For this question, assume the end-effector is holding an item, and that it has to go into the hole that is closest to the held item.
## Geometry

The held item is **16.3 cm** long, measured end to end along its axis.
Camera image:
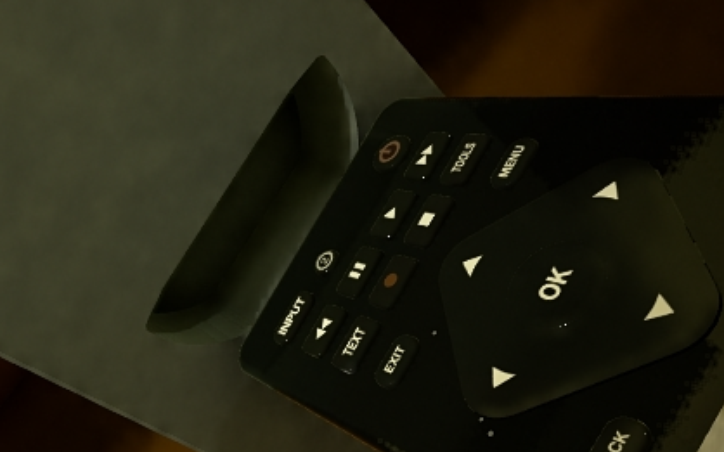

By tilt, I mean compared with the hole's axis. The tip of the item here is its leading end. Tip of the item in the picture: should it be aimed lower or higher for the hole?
higher
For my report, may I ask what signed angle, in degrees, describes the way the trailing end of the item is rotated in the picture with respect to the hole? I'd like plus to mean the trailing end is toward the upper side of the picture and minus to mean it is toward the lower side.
+4°
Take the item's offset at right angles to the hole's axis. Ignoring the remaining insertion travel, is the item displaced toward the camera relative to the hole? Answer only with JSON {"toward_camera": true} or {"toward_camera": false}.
{"toward_camera": false}
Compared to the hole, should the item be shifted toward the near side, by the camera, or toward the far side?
Toward the near side, 13.6 mm.
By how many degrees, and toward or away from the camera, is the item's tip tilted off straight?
4 degrees, away from the camera.
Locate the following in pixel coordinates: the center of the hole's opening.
(268, 220)
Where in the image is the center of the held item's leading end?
(342, 255)
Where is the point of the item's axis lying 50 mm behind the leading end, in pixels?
(591, 322)
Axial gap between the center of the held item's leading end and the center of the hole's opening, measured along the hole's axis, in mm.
6.7 mm
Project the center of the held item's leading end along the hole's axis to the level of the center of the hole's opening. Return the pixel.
(320, 246)
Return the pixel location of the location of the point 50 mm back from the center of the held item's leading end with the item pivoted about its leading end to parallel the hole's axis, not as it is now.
(593, 356)
